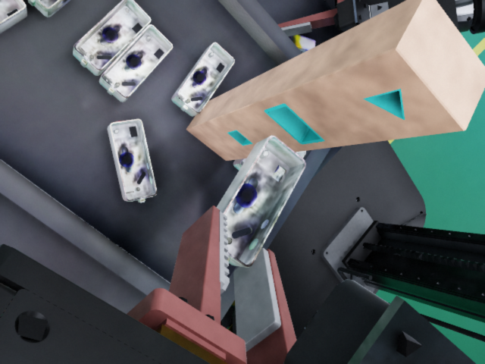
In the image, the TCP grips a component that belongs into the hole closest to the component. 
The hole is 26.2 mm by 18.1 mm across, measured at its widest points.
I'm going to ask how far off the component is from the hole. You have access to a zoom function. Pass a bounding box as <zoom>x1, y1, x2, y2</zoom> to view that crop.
<zoom>190, 50, 440, 300</zoom>
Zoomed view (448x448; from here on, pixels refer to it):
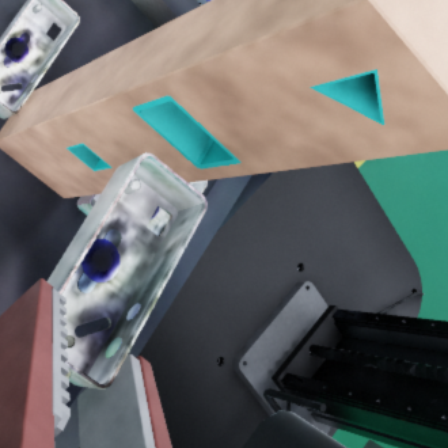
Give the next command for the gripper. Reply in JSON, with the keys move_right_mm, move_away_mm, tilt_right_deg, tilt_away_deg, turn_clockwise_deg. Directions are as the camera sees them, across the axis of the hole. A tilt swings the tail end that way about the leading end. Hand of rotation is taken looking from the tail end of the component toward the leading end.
{"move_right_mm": -1.8, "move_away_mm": 14.1, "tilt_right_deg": 0, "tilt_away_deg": 5, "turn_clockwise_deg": 7}
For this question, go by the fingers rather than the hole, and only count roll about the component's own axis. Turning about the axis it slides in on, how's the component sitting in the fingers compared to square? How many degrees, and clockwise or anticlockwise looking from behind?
7 degrees anticlockwise
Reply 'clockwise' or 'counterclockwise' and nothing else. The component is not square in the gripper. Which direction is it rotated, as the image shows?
counterclockwise
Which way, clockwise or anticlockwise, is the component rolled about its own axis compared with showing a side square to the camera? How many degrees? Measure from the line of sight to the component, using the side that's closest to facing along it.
clockwise, 19 degrees
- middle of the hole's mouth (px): (185, 135)
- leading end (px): (167, 178)
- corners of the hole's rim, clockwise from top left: (137, 111), (171, 100), (234, 159), (197, 165)
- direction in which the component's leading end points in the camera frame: [0.49, -0.80, 0.34]
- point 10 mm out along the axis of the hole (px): (168, 162)
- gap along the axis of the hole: 20.2 mm
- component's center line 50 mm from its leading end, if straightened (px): (69, 341)
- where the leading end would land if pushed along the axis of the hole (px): (202, 118)
